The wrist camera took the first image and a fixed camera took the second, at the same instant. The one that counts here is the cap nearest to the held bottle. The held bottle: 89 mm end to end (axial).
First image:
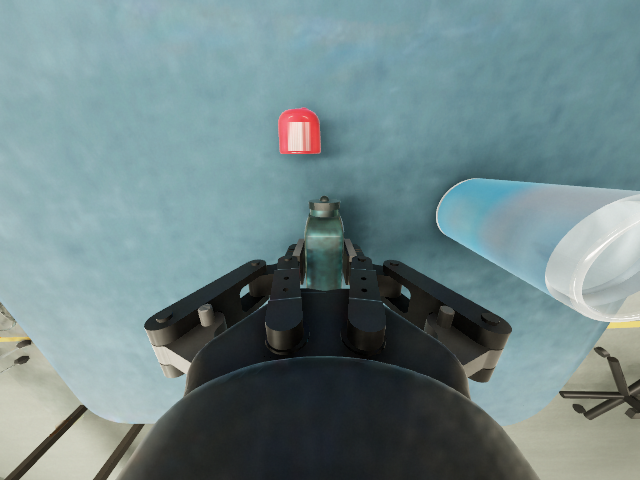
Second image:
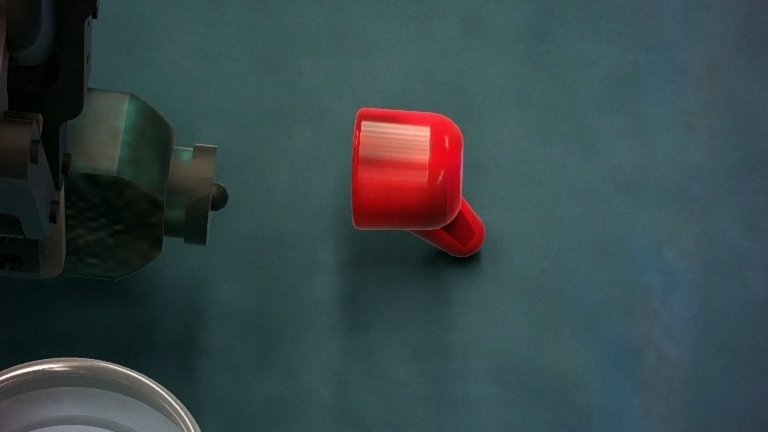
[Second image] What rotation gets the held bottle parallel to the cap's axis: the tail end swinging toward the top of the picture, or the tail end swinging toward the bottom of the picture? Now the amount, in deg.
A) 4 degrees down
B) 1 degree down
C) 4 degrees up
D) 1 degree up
A
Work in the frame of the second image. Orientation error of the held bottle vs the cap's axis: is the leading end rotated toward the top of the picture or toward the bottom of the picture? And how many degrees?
Down, 4 degrees
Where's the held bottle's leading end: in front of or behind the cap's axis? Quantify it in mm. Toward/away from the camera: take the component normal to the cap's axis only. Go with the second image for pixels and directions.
In front, 16.4 mm
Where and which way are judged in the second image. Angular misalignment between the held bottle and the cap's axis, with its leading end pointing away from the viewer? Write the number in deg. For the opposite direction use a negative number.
4
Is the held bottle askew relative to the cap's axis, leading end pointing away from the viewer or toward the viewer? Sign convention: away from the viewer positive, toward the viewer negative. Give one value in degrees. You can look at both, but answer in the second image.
4
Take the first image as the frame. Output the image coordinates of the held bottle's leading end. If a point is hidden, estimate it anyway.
(324, 195)
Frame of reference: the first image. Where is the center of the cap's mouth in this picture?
(300, 153)
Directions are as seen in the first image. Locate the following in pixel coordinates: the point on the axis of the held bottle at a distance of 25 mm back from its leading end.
(324, 228)
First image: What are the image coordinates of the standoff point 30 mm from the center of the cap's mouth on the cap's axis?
(303, 196)
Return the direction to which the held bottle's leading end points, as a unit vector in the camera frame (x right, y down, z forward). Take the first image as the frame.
[0.00, -0.94, -0.34]
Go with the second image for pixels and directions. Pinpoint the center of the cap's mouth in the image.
(355, 168)
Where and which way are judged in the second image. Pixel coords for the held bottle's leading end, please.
(228, 198)
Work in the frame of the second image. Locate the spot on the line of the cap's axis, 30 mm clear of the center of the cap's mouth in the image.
(228, 163)
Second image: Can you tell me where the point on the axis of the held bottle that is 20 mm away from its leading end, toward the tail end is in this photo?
(142, 189)
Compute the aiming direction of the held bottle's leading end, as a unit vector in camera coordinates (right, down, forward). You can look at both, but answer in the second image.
[0.99, 0.11, 0.01]
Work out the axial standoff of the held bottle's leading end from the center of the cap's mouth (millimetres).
27.7 mm
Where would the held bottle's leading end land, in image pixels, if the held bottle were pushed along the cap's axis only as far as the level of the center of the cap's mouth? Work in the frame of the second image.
(349, 203)
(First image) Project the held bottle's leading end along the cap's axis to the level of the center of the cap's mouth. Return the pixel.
(324, 153)
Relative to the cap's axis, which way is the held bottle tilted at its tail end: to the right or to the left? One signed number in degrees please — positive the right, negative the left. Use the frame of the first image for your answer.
-1
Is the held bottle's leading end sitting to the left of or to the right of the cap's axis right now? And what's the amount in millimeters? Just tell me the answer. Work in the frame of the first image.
Right, 16.1 mm
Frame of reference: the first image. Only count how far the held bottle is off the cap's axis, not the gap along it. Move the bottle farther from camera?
Yes
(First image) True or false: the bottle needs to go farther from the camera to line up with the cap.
True
